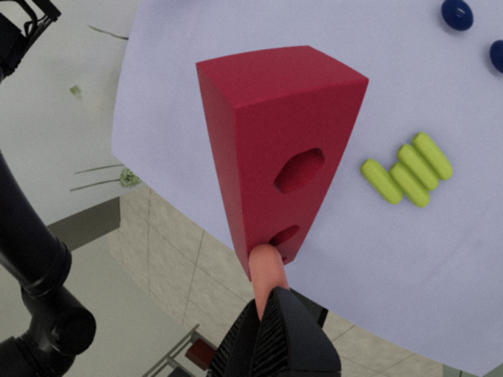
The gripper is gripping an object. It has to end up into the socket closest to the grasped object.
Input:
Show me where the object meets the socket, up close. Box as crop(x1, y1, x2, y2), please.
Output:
crop(190, 180, 320, 310)
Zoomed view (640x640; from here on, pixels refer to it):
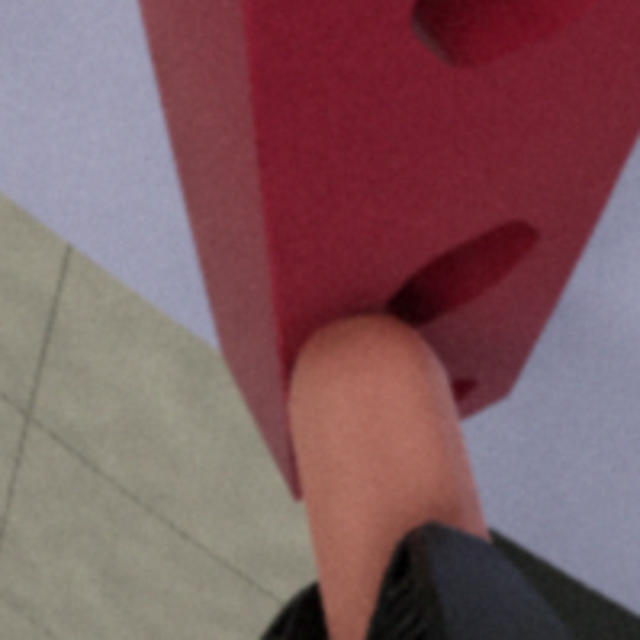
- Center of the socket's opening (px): (459, 278)
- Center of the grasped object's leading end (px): (355, 336)
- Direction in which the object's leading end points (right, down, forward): [-0.17, -0.73, 0.66]

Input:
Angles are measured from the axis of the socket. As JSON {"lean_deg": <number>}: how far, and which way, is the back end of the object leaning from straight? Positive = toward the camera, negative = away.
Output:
{"lean_deg": 10.2}

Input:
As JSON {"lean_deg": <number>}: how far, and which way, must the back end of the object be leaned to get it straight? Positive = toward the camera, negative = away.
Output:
{"lean_deg": -10.2}

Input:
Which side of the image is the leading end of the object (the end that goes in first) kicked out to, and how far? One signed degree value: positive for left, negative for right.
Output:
-14.2°

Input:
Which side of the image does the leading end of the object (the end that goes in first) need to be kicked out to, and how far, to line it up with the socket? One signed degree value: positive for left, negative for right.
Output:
14.2°

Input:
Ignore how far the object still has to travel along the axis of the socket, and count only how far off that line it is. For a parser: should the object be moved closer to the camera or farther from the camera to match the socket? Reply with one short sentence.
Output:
It should be moved farther from the camera.
